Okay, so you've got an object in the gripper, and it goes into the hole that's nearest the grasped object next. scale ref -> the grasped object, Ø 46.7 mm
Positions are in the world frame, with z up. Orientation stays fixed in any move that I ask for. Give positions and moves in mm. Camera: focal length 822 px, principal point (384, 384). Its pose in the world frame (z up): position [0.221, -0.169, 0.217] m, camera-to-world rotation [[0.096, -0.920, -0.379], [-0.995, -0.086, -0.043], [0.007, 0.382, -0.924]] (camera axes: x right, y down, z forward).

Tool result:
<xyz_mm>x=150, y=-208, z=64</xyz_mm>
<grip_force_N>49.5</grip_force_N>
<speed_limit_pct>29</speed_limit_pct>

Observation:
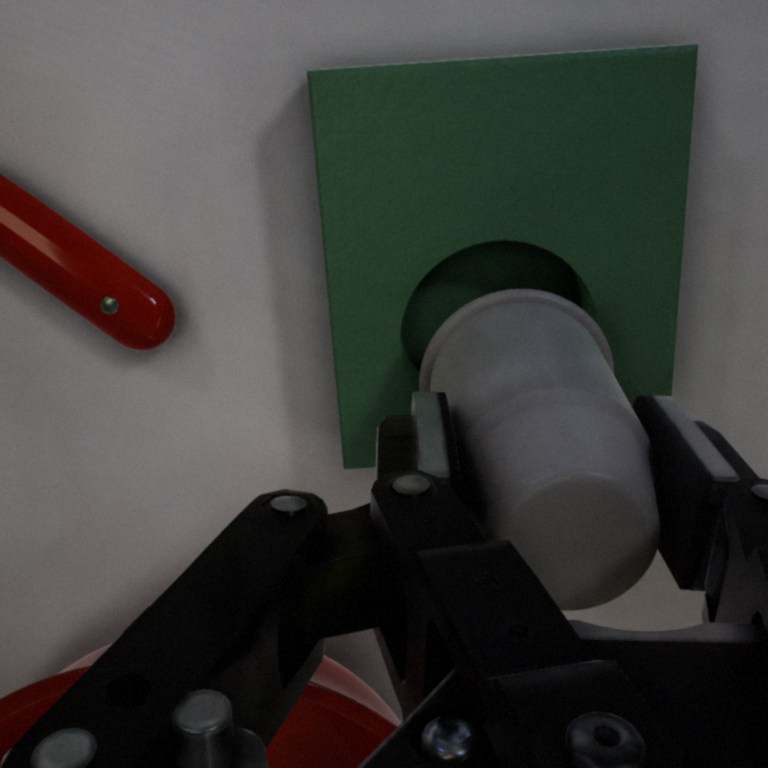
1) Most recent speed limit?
29%
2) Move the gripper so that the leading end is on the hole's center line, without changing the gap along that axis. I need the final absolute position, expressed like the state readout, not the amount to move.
x=156, y=-205, z=64
